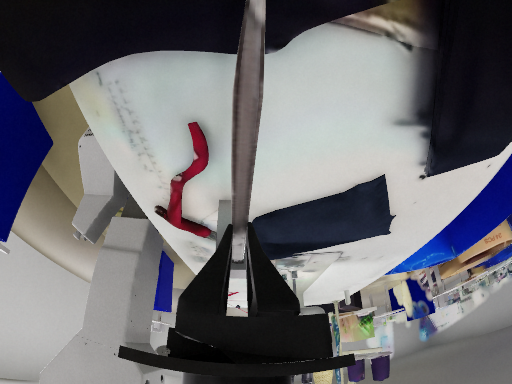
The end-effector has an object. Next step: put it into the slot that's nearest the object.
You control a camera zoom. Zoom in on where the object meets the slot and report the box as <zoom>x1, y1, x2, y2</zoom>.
<zoom>200, 220, 300, 320</zoom>
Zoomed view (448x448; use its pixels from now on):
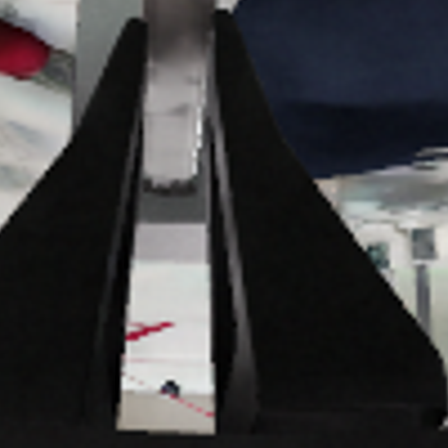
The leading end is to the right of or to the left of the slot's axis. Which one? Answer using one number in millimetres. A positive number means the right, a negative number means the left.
0.2
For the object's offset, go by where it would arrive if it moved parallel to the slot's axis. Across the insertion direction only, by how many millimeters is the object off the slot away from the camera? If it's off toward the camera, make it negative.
-2.2 mm
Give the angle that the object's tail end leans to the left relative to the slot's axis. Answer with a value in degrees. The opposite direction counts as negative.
-1
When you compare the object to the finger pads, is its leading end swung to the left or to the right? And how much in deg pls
0°
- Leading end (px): (170, 174)
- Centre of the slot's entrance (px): (169, 187)
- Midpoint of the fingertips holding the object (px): (178, 34)
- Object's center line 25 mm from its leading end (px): (172, 135)
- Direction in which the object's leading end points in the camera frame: [-0.09, 0.59, 0.80]
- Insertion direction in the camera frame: [-0.07, 0.61, 0.79]
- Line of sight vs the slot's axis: 20°
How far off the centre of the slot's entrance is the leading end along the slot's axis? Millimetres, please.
Hard to tell from this far: probably 0 to 23 mm. A closer look would settle it.
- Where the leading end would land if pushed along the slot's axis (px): (170, 196)
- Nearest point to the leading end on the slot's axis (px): (169, 165)
